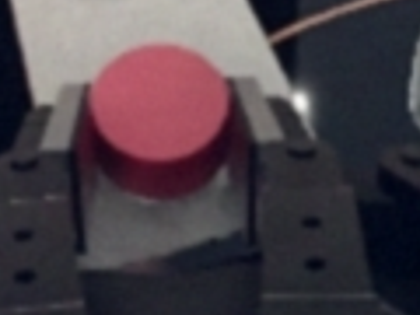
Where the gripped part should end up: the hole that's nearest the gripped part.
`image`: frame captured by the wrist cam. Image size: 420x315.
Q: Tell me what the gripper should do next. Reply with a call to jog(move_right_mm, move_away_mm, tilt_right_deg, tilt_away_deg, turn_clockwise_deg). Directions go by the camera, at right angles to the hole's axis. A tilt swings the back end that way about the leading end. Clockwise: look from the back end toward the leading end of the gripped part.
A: jog(2.4, 5.9, -1, 1, 0)
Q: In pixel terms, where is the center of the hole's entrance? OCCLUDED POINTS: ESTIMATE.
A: (171, 137)
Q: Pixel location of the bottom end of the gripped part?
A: (161, 136)
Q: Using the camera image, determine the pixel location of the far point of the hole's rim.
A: (168, 74)
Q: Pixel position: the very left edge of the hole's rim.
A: (95, 140)
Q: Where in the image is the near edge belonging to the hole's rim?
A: (175, 206)
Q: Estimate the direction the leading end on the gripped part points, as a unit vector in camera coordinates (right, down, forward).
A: [0.01, 0.61, 0.79]
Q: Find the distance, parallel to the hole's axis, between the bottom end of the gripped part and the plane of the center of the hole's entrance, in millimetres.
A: 10.9 mm
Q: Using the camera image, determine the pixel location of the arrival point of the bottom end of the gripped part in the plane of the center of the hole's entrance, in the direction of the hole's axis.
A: (162, 159)
